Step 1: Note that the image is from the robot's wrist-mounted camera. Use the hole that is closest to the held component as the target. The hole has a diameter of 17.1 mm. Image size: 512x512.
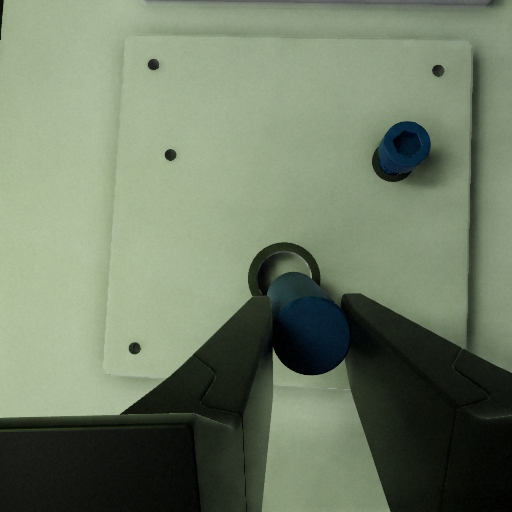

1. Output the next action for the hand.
Tilt the held component's top 3 degrees left and 8 degrees up in the image, pivoting on its lower end. Move the held component 2.8 mm left and 6.0 mm up in the image. Then push it straight in.

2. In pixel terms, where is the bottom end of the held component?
[293, 298]

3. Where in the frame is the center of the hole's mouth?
[284, 278]

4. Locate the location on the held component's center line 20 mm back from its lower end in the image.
[299, 310]

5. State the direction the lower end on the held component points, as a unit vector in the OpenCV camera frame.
[0.00, -0.07, 1.00]

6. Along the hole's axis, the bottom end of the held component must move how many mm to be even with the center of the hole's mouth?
Can't tell exactly when looking along the axis: probably 0 to 6 mm. A side view would settle it.

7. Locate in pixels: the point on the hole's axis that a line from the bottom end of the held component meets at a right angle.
[284, 278]

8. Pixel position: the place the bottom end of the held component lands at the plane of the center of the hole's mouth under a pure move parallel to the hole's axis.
[293, 298]
